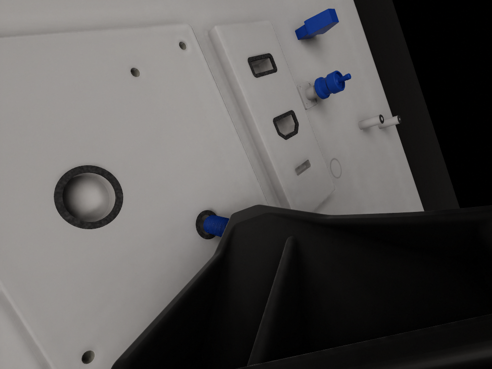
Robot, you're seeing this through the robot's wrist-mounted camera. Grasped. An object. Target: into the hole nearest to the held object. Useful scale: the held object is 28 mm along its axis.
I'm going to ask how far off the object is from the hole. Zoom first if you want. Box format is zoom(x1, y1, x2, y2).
zoom(180, 170, 280, 270)
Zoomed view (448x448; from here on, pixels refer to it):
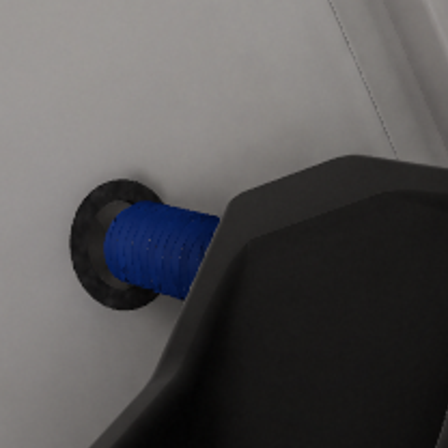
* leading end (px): (139, 241)
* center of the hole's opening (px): (125, 244)
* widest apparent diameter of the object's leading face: 85 px
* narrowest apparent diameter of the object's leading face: 69 px
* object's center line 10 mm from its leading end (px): (199, 258)
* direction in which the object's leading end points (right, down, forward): [-0.64, -0.05, 0.77]
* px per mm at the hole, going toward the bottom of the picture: 10.3
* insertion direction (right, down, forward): [-0.67, 0.16, 0.73]
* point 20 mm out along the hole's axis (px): (258, 230)
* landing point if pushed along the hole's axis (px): (124, 243)
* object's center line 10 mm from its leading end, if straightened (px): (203, 235)
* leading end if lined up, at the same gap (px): (139, 242)
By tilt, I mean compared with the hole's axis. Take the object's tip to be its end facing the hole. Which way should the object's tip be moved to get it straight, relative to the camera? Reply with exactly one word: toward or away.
toward
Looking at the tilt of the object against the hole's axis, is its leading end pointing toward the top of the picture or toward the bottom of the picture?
up
